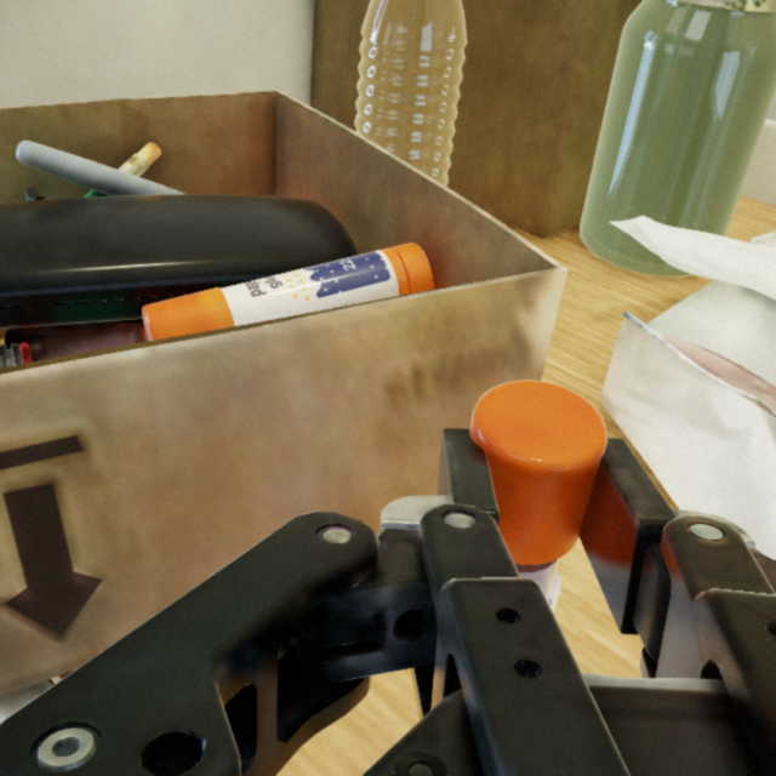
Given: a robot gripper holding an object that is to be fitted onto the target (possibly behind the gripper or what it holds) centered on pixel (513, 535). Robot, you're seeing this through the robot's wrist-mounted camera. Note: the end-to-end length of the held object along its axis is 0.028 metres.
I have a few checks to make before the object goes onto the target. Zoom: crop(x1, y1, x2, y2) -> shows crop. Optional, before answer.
crop(400, 400, 650, 650)
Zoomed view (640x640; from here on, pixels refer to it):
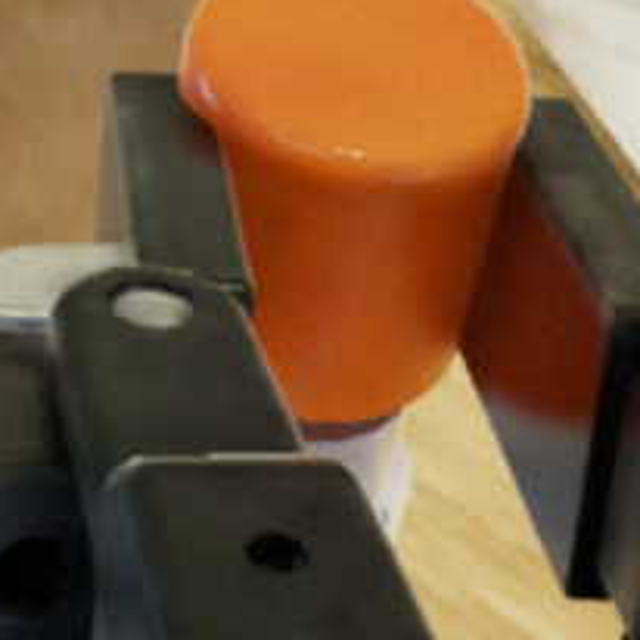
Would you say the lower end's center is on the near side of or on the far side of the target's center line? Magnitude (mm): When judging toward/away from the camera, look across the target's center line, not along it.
Near side, 0.1 mm
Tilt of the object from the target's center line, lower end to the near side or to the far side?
Far side
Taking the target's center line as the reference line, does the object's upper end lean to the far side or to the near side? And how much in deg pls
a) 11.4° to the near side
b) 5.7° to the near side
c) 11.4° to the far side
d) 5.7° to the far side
b
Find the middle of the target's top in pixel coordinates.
(291, 347)
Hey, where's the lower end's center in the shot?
(302, 297)
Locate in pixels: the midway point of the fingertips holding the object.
(327, 194)
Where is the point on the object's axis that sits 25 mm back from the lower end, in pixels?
(355, 77)
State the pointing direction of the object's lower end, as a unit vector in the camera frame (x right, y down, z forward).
[-0.06, 0.77, 0.64]
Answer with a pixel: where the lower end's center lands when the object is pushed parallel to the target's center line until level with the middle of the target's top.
(290, 348)
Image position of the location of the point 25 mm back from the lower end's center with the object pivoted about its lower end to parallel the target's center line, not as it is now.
(359, 57)
